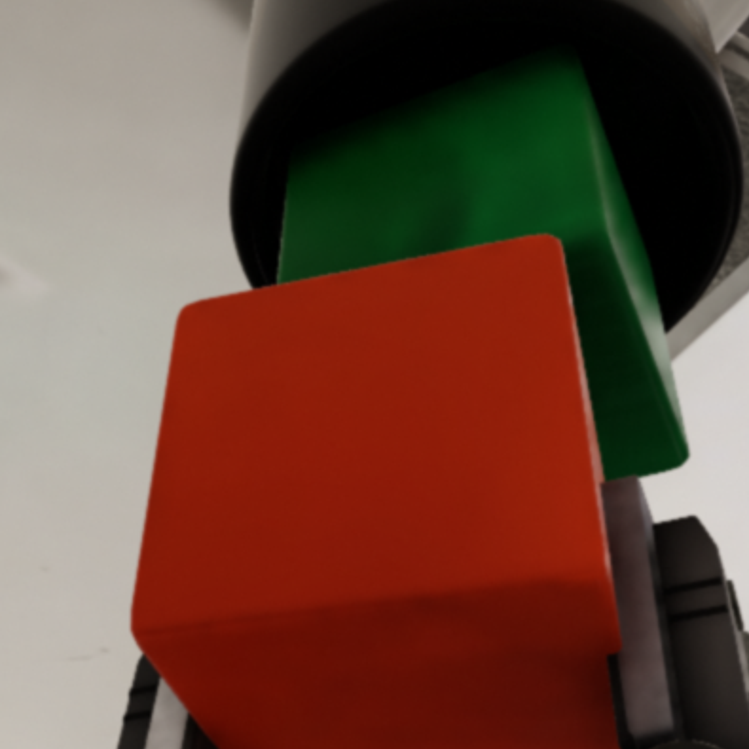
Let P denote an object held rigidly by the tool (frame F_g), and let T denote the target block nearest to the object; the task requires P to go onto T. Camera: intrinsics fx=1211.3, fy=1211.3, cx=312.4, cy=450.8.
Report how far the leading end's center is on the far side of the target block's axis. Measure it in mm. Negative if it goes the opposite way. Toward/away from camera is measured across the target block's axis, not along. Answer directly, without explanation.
-11

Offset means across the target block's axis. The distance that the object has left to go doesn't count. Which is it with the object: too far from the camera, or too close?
Too close to the camera, 11 mm.

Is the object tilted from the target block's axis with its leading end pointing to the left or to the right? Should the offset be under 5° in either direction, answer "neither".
neither

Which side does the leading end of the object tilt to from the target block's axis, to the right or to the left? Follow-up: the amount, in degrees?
left, 0.6°

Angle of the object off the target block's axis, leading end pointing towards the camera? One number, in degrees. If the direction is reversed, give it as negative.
2.0

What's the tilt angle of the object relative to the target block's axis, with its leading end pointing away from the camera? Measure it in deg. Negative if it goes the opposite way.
-2.0

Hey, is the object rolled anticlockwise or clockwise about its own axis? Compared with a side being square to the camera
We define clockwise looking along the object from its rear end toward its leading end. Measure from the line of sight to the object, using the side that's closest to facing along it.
anticlockwise

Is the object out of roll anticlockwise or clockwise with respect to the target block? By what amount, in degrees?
clockwise, 9.2°

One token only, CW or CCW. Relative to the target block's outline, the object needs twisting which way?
CCW

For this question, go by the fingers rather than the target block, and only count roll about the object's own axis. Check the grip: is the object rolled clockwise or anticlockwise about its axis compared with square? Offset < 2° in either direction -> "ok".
clockwise
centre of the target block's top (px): [489, 409]
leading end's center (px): [404, 392]
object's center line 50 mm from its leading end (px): [408, 716]
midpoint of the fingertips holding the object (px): [420, 557]
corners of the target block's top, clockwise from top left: [266, 345], [608, 235], [694, 469], [399, 541]
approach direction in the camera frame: [0.05, -0.74, 0.67]
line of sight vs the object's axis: 47.3°
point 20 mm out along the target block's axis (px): [495, 513]
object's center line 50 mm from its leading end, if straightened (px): [403, 709]
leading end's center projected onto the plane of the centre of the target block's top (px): [404, 359]
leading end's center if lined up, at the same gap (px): [491, 443]
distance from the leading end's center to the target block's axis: 16 mm
